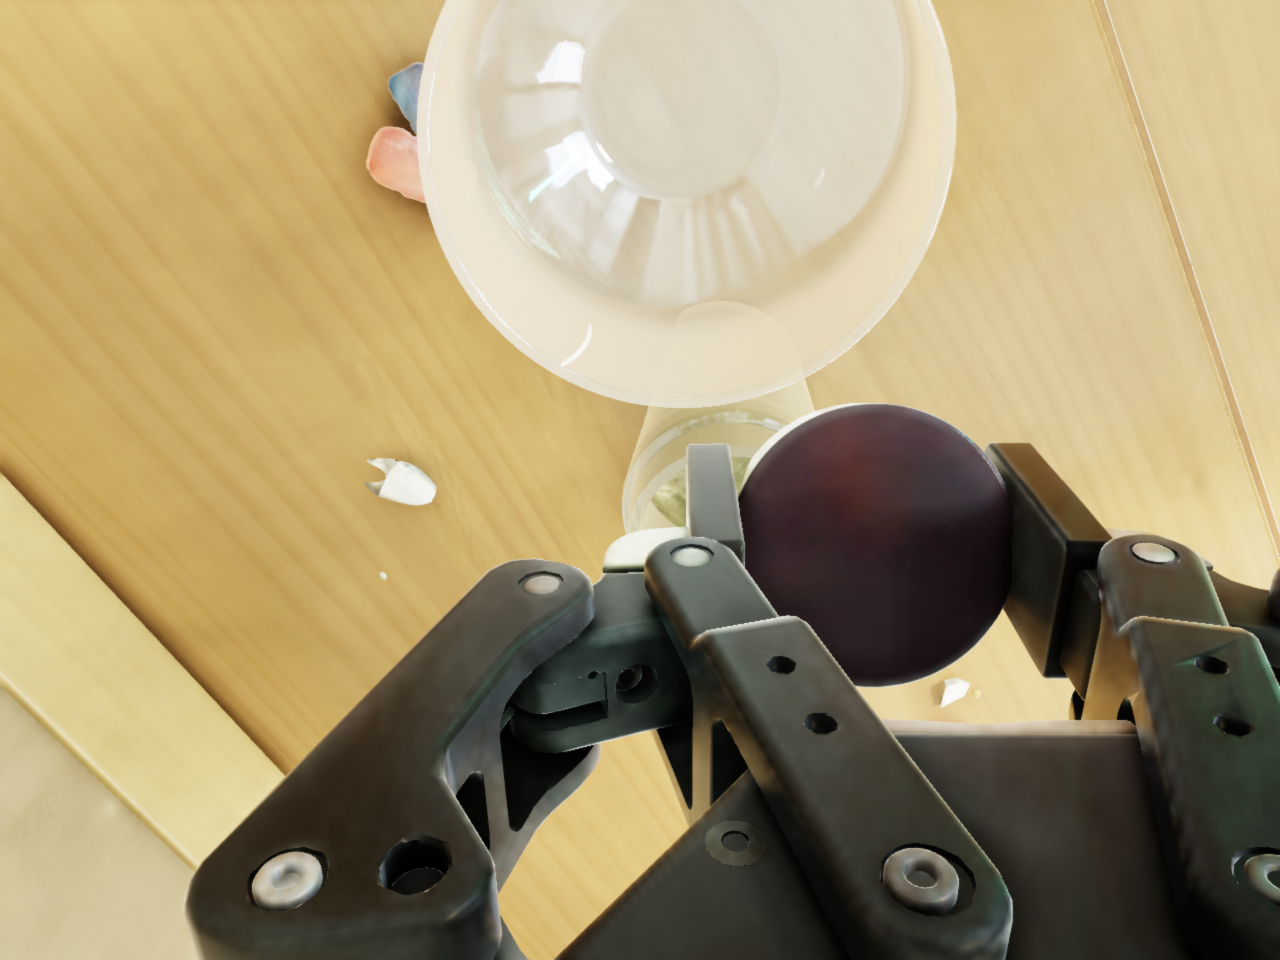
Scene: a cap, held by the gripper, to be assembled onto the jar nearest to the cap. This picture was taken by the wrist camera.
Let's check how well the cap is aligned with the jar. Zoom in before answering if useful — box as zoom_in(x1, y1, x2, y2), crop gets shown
zoom_in(510, 0, 1250, 740)
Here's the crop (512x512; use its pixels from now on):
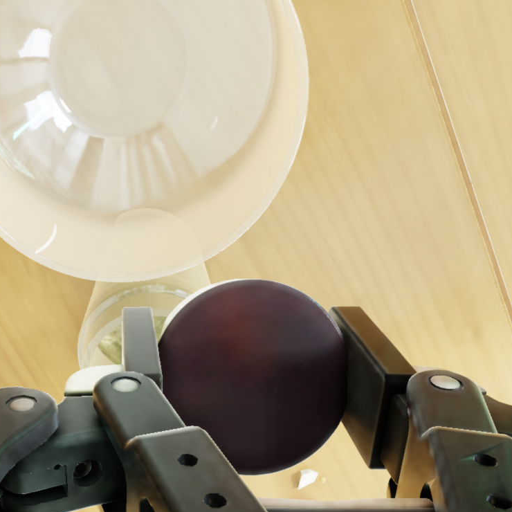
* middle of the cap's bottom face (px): x=241, y=371
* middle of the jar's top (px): x=154, y=375
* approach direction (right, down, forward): [0.05, -0.44, 0.90]
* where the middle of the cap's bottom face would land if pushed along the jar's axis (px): x=234, y=348

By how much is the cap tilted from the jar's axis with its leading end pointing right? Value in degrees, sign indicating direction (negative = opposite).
-5

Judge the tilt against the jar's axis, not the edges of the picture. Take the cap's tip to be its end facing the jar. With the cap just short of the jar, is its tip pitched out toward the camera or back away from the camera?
Back away from the camera

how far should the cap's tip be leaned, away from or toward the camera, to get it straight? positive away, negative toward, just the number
-21°

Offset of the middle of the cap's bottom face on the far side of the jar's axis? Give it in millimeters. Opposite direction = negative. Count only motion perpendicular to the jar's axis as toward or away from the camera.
-3.6

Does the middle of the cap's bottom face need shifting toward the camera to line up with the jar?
no
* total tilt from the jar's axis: 22°
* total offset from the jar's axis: 21.6 mm
